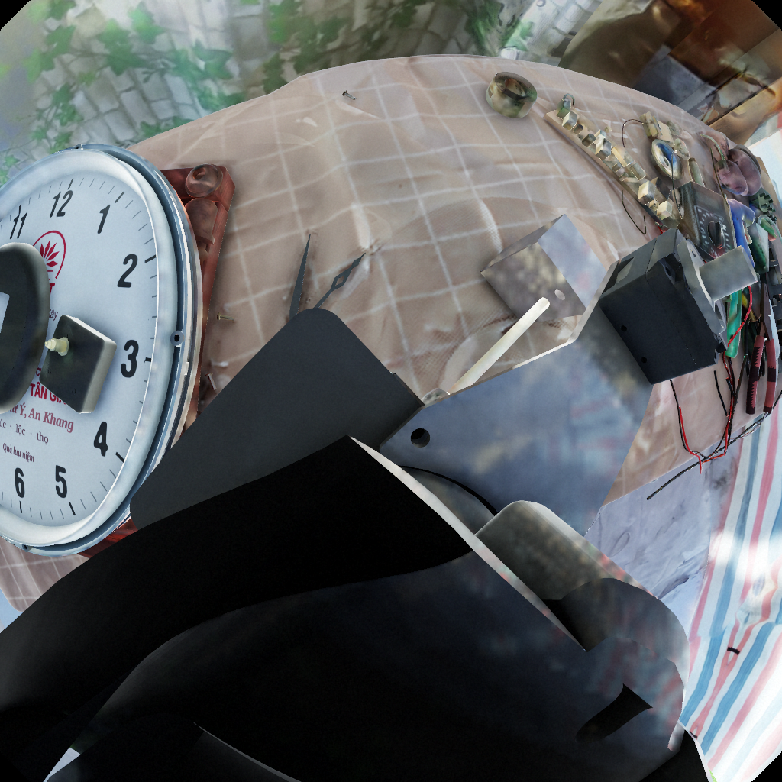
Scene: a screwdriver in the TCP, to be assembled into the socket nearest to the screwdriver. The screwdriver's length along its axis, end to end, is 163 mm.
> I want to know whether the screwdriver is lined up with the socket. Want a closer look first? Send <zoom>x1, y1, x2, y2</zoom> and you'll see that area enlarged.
<zoom>490, 260, 590, 360</zoom>
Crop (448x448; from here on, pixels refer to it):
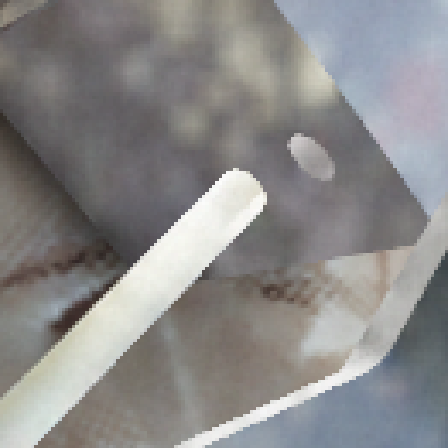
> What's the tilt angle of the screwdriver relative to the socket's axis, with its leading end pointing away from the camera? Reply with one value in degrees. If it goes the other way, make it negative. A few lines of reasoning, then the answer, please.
Leading end at (245, 189)
30 mm back along its center line: (113, 337)
If it were straight, that would be at (101, 346)
The difference has a component of 13.2 px nearer to the camera
At about 3.47 px/mm, that's 13.2 / 3.47 = 3.8 mm
Its back end leans asin(3.8 / 30) = 7° that way, so its leading end points further from the camera
=> 7
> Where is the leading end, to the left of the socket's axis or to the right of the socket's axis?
Left
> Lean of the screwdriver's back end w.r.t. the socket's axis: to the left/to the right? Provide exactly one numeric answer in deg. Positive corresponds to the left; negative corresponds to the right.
-1
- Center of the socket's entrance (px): (311, 157)
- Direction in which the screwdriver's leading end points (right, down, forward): [0.70, -0.68, 0.21]
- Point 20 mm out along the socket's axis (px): (224, 255)
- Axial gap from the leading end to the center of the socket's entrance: 10.8 mm
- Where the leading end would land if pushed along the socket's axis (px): (291, 138)
